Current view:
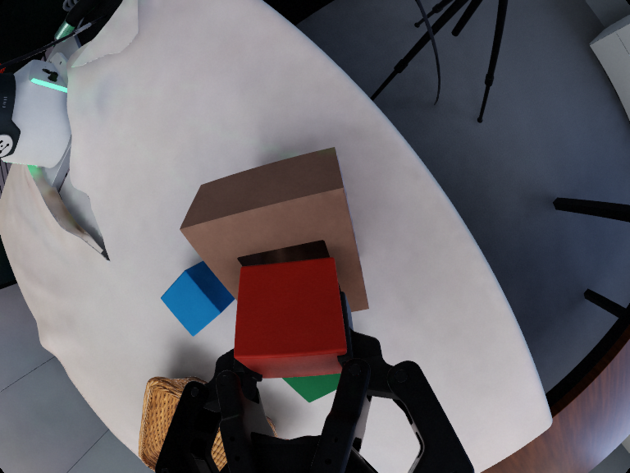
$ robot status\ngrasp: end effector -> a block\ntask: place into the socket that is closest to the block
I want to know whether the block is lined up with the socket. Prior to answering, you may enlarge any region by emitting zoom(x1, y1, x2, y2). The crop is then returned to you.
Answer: zoom(160, 160, 390, 390)
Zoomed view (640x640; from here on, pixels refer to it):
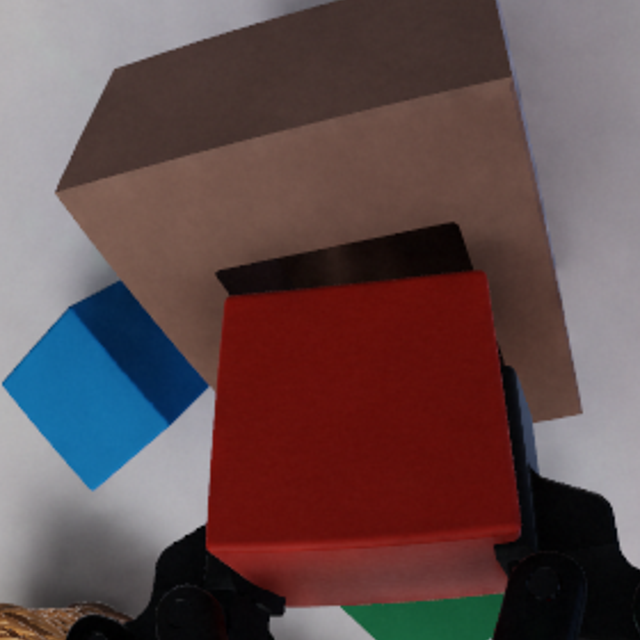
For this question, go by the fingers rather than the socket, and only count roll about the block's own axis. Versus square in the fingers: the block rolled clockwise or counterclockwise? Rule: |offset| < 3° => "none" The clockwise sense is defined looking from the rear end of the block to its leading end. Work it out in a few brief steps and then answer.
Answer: Across its leading end, its midline runs from (258, 357) to (489, 334)
Square in the fingers, that would run from (265, 367) to (486, 323)
So it's rolled about 11° clockwise
=> clockwise
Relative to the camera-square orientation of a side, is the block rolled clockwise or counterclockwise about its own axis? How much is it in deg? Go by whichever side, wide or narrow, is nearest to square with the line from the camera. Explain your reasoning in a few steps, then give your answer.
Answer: Across its leading end, its midline runs from (258, 357) to (489, 334)
Square to the camera, that would run from (254, 349) to (488, 343)
So it's rolled about 8° counterclockwise
=> 8° counterclockwise
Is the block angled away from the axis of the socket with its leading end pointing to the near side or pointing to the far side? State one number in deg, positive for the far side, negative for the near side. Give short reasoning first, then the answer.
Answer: Leading end at (371, 347)
30 mm back along its center line: (377, 481)
If it were straight, that would be at (370, 476)
The difference has a component of 6.0 px to the far side
At about 2.24 px/mm, that's 6.0 / 2.24 = 2.7 mm
Its rear end leans asin(2.7 / 30) = 5° that way, so its leading end points to the near side
=> -5
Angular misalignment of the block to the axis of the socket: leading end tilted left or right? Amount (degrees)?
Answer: 3° left
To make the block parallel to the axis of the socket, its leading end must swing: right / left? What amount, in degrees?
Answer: 3° right
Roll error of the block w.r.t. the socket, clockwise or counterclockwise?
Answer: clockwise
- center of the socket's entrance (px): (369, 324)
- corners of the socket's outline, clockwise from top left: (212, 271), (457, 220), (505, 366), (305, 399)
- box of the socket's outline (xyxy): [212, 220, 505, 399]
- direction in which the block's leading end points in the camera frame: [-0.07, -0.76, 0.65]
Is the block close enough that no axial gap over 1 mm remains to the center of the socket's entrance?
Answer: no
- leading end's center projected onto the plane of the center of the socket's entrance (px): (372, 324)
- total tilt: 6°
